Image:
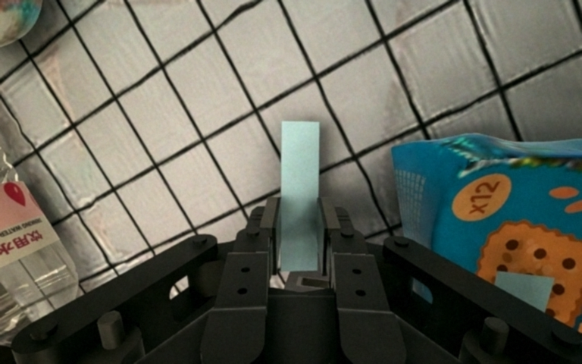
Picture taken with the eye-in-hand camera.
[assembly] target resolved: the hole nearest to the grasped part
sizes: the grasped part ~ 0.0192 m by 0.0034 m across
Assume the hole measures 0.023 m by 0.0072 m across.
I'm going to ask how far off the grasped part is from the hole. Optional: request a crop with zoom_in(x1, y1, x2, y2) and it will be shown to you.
zoom_in(180, 110, 380, 310)
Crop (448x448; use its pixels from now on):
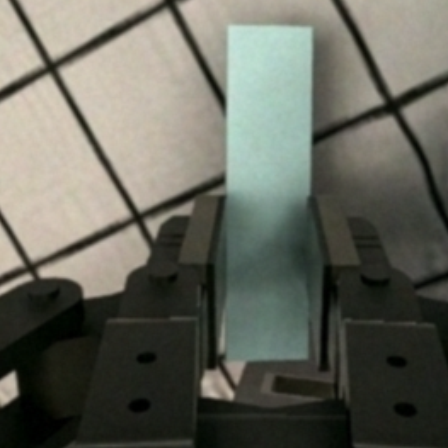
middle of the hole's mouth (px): (321, 389)
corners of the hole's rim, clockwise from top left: (274, 374), (371, 387), (370, 405), (269, 392)
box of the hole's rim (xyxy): [269, 374, 371, 405]
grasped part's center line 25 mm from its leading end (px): (267, 251)
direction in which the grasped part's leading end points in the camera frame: [-0.01, 1.00, 0.08]
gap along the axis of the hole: 7.8 mm
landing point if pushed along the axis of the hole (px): (265, 386)
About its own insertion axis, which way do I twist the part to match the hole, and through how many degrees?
Clockwise, through 16 degrees.
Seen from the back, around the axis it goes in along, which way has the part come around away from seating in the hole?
Counterclockwise
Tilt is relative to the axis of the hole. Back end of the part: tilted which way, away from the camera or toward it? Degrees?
Away from the camera, 12°
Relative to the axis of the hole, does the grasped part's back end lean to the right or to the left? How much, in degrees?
2° left
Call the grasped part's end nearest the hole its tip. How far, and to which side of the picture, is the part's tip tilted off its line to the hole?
2° to the right
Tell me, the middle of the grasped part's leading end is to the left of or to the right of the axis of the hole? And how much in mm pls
12.9 mm left
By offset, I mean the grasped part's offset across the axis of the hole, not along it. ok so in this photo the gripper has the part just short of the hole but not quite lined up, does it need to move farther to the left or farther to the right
farther to the right
